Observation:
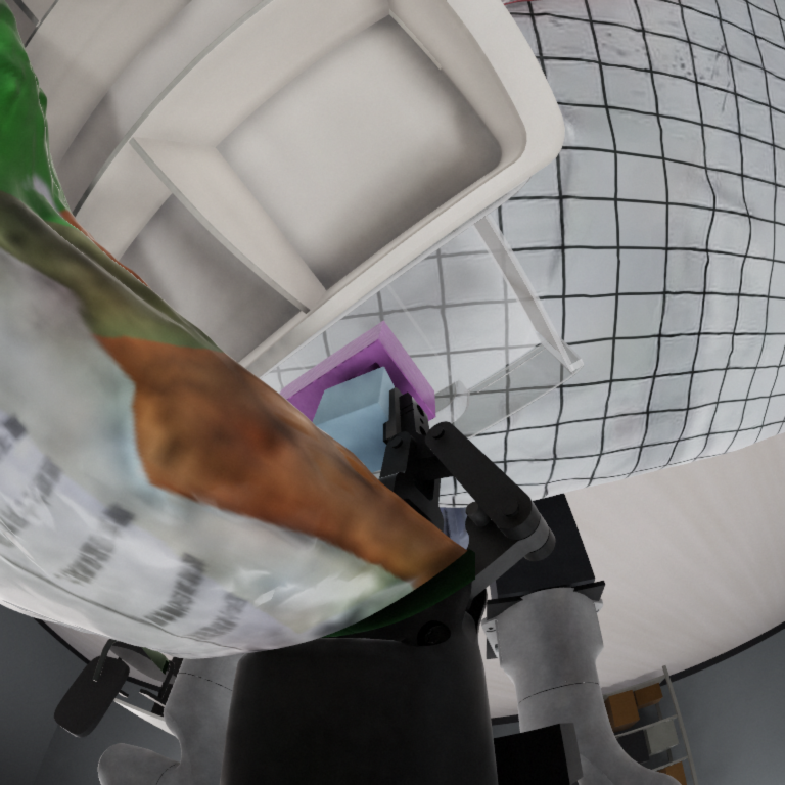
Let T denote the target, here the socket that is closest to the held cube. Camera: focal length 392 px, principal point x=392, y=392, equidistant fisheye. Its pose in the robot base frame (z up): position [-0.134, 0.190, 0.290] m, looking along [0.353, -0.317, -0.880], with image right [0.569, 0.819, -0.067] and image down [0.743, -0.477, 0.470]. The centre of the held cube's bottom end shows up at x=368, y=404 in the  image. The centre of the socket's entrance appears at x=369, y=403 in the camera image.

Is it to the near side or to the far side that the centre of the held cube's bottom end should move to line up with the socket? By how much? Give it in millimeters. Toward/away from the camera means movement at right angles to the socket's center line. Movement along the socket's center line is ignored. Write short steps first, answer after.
Leading end at x=368, y=404, socket at x=369, y=403
Gap along the axis ≈ 8.3 mm
Pushed straight in, it lands at x=370, y=397
Its miss has a component of 6.4 px to the near side
Scale that way ≈ 1.57 px/mm
Offset = 6.4 / 1.57 = 4.1 mm
Final answer: 4.1 mm to the far side
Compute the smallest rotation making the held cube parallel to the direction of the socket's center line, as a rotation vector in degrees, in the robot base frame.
[0, -2, 0]
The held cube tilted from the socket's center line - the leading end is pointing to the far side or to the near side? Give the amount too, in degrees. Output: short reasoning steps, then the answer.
If it were straight, the held cube would be seen about 31° from end-on
It's seen about 32° from end-on
Its back end leans 32 - 31 = 1° to the far side, so its leading end points to the near side
Final answer: 1° to the near side
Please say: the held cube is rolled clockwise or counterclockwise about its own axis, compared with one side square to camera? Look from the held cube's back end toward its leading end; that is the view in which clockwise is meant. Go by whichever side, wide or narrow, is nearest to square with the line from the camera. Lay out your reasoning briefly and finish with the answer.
Across its leading end, its midline runs from x=339, y=415 to x=398, y=393
Square to the camera, that would run from x=336, y=398 to x=400, y=411
So it's rolled about 36° counterclockwise
Final answer: Counterclockwise
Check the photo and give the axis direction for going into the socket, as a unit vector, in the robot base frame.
[0.00, 0.00, -1.00]
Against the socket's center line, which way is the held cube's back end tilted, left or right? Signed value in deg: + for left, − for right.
-1
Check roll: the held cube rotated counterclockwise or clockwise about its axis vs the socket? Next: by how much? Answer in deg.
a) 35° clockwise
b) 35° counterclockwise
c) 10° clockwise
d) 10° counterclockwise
c
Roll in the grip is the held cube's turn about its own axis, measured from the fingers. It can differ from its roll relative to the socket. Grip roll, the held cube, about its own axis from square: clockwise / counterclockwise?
Clockwise
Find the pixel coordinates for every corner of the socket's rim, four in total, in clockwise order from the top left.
x=323, y=394, x=376, y=361, x=414, y=412, x=362, y=440
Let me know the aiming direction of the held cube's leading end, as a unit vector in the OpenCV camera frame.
[0.05, -0.50, 0.87]
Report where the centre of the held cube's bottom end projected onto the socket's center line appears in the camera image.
x=367, y=411
